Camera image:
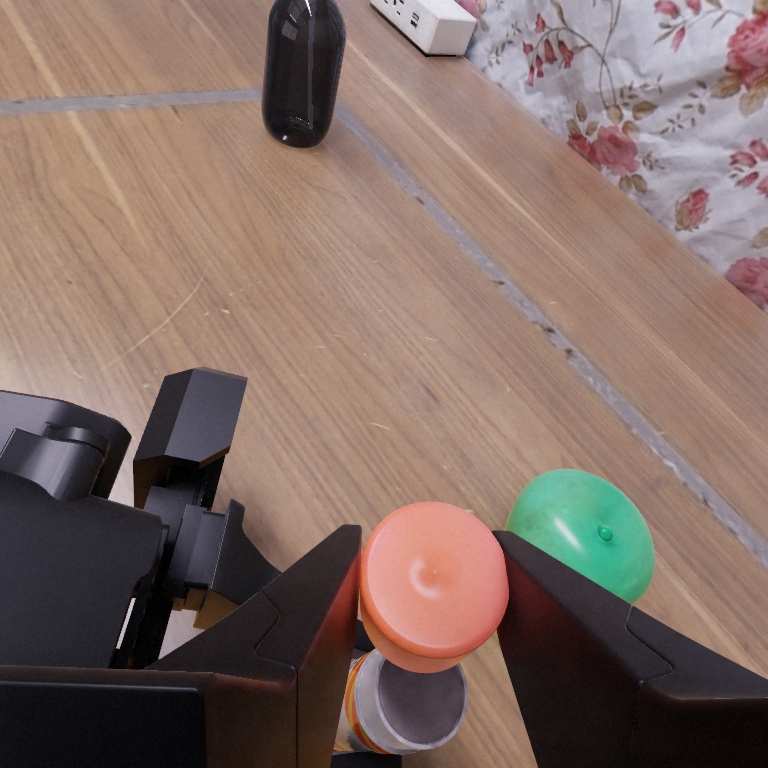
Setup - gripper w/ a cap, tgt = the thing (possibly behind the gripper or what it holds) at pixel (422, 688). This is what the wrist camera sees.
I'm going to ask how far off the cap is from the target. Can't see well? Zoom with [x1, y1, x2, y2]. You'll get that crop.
[170, 338, 600, 768]
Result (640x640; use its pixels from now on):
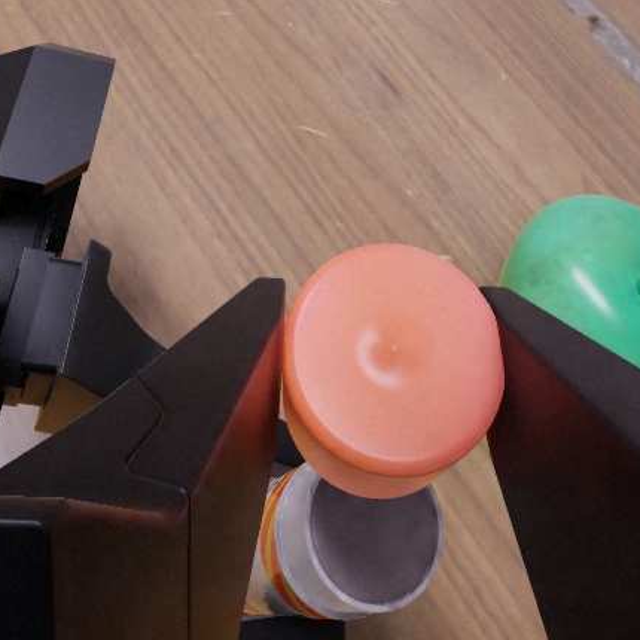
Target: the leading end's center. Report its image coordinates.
(376, 391)
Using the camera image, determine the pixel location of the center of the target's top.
(375, 522)
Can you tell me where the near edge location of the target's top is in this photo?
(309, 554)
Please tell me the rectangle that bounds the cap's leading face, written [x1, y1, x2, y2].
[282, 297, 469, 499]
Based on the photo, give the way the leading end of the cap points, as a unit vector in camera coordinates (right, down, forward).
[-0.02, 0.56, 0.83]
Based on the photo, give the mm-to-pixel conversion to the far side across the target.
5.7
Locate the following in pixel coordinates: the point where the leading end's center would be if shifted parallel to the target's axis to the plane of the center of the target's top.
(323, 426)
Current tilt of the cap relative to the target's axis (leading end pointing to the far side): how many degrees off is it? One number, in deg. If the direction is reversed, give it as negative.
13
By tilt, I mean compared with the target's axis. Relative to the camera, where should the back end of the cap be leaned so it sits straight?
Away from the camera
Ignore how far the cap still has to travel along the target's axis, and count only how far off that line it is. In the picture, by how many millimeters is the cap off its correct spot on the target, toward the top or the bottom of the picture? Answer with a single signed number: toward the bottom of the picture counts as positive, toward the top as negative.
-16.5 mm
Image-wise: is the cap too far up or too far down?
Too far up
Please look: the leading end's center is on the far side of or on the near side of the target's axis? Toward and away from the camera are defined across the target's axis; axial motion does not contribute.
near side
